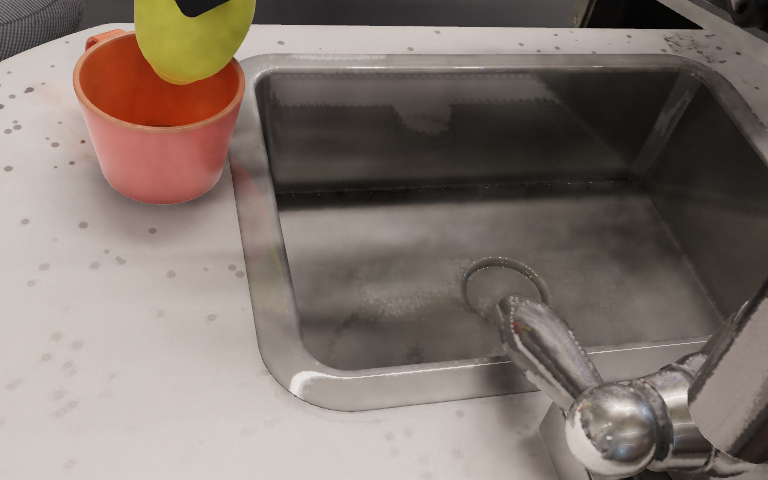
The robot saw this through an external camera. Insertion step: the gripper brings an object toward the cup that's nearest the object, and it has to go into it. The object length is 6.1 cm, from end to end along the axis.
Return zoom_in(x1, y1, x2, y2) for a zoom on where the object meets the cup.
zoom_in(0, 0, 380, 380)
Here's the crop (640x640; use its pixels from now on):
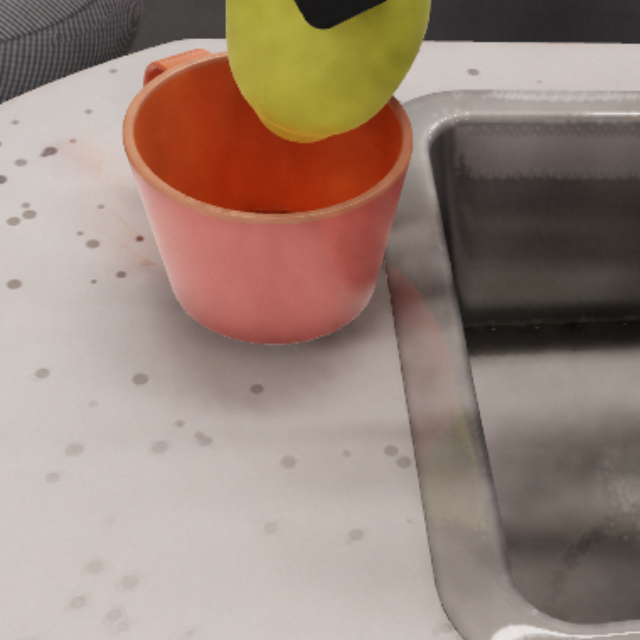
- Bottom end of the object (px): [293, 127]
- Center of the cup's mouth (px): [270, 128]
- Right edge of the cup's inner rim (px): [402, 131]
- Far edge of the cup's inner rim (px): [269, 52]
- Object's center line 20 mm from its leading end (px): [313, 48]
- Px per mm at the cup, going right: 5.0

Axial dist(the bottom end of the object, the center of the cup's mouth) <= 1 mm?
Yes
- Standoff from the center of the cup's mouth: 1 mm
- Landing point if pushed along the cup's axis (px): [293, 129]

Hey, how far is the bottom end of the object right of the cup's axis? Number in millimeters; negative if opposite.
5

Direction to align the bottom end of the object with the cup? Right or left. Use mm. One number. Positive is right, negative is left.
-5
